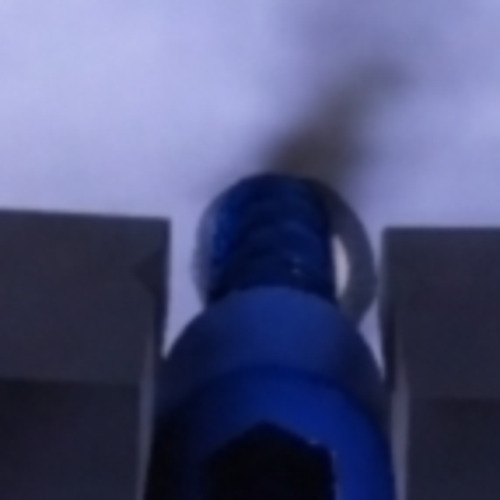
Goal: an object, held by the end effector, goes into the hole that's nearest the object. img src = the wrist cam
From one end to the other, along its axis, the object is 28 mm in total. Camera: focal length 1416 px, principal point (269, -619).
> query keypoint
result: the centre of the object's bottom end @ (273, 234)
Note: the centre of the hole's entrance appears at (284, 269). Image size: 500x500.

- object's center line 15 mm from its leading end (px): (271, 355)
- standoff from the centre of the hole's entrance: 3.0 mm
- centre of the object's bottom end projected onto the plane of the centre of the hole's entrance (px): (276, 210)
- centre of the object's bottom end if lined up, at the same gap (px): (281, 294)
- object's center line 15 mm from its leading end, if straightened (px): (255, 378)
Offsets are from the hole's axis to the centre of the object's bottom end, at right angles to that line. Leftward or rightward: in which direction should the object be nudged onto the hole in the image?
Rightward
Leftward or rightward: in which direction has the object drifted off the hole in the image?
Leftward
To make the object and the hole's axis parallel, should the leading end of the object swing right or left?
right
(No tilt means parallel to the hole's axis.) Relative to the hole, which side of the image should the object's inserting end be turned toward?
Right
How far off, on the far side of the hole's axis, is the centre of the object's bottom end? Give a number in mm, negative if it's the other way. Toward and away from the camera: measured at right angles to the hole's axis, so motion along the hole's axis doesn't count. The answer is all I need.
-3.9
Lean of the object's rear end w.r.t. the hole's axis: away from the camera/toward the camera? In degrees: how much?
5.3° toward
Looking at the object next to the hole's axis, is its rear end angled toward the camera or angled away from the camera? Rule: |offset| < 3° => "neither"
toward
